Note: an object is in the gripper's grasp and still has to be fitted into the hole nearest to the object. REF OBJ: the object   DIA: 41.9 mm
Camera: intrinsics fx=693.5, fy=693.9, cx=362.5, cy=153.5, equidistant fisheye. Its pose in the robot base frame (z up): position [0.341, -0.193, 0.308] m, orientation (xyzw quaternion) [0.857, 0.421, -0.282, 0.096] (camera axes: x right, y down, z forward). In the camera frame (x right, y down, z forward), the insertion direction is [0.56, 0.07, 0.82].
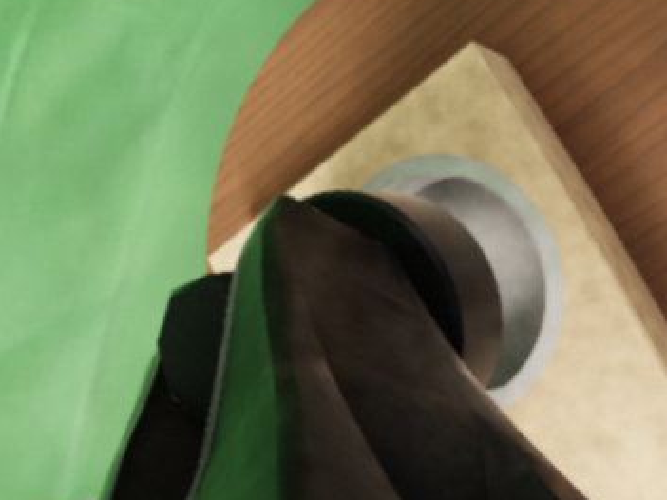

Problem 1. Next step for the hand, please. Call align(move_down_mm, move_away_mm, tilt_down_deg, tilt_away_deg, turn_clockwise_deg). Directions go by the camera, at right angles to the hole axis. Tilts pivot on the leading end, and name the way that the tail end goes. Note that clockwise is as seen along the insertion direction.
align(-2.5, -2.8, -1, 0, 0)

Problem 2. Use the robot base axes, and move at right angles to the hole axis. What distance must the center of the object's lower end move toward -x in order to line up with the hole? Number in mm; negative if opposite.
1

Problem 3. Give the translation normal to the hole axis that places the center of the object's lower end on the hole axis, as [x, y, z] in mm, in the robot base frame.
[-1.3, 3.5, 0.0]

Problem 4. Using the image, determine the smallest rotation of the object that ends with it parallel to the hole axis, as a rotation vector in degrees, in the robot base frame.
[0, 0, 0]
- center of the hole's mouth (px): (432, 291)
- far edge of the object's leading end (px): (299, 332)
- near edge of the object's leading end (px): (501, 290)
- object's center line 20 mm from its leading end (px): (319, 331)
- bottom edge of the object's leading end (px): (416, 432)
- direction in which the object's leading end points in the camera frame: [0.56, 0.06, 0.82]

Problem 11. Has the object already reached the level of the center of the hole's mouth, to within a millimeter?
no
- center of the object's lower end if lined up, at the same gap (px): (401, 297)
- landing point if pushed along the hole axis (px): (422, 307)
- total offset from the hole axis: 4 mm
